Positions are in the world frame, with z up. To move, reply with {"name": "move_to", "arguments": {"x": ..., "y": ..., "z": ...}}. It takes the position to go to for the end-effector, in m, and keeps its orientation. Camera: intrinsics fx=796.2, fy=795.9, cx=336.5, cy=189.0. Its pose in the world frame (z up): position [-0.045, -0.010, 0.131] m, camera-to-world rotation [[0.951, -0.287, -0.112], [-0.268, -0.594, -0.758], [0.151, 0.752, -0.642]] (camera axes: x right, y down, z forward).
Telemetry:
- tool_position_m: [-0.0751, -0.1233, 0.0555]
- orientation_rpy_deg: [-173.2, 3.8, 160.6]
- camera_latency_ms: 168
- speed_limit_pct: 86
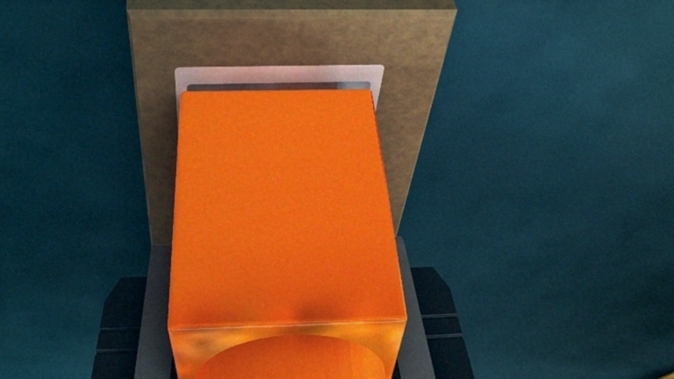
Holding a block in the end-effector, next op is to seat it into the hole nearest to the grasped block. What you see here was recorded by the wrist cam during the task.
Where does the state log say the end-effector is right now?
[-0.0751, -0.1233, 0.0555]
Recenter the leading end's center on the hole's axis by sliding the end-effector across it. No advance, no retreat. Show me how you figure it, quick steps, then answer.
Now at [-0.0751, -0.1233, 0.0555]
Move by [-0.0021, -0.0050, 0.0000]
x: -0.0751 - 0.0021 = -0.0772
y: -0.1233 - 0.0050 = -0.1283
z: 0.0555 + 0.0000 = 0.0555
So: {"name": "move_to", "arguments": {"x": -0.0772, "y": -0.1283, "z": 0.0555}}
